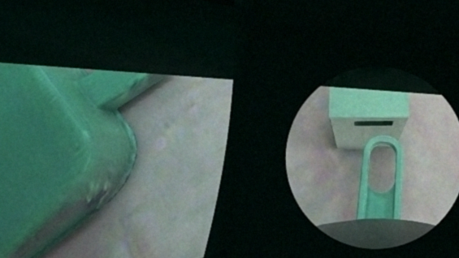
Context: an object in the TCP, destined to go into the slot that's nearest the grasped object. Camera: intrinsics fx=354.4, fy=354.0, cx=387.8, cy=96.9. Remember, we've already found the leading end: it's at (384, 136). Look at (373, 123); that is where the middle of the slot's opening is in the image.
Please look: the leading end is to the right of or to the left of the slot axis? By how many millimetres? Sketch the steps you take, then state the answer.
Leading end at (384, 136), slot at (373, 123)
Gap along the axis ≈ 10.1 mm
Pushed straight in, it lands at (383, 118)
Its miss has a component of 9.9 px right
Scale that way ≈ 1.8 px/mm
Offset = 9.9 / 1.8 = 5.5 mm
=> right, 5.5 mm

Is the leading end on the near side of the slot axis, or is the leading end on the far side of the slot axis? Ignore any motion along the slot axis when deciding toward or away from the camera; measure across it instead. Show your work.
Leading end at (384, 136), slot at (373, 123)
Gap along the axis ≈ 10.1 mm
Pushed straight in, it lands at (383, 118)
Its miss has a component of 4.7 px to the near side
Scale that way ≈ 0.53 px/mm
Offset = 4.7 / 0.53 = 8.9 mm
=> near side

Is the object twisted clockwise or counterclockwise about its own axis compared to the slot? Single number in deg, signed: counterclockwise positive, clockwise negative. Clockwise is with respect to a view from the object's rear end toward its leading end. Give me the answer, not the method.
2
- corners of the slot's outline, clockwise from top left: (354, 121), (393, 120), (392, 125), (354, 126)
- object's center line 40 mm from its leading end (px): (378, 215)
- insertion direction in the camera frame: [-0.04, -0.93, 0.35]
